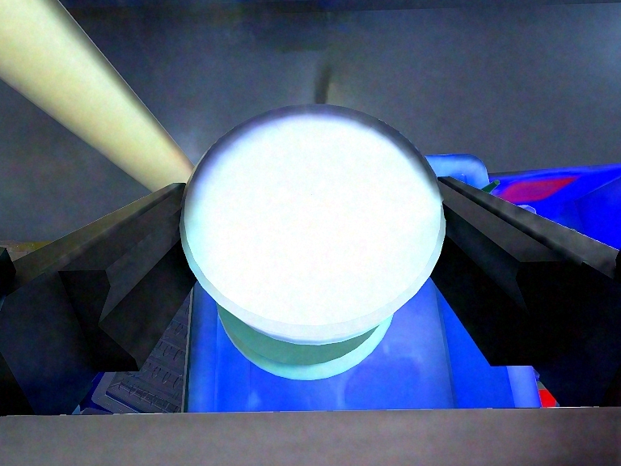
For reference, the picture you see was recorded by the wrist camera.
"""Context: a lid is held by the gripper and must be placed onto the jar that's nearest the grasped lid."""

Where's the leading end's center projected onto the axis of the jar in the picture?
[302, 259]

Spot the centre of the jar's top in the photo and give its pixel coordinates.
[303, 265]

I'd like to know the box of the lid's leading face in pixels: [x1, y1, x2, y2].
[203, 145, 423, 344]

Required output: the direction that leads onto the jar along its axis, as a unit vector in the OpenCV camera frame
[0.01, 0.28, 0.96]

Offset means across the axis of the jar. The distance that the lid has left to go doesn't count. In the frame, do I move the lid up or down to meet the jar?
down

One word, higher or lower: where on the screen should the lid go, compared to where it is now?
lower

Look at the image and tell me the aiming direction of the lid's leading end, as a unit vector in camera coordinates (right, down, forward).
[0.02, 0.43, 0.90]

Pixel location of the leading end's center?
[312, 229]

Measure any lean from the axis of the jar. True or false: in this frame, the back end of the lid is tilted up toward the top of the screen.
True

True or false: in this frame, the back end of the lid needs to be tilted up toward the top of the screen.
False

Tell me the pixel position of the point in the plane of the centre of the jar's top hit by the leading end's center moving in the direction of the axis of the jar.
[312, 238]

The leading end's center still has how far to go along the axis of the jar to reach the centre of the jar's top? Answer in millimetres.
Hard to tell when looking along the axis: probably 3 to 14 mm. A side view would help.

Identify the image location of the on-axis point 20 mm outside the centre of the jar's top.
[300, 252]

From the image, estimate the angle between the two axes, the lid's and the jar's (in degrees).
9.1
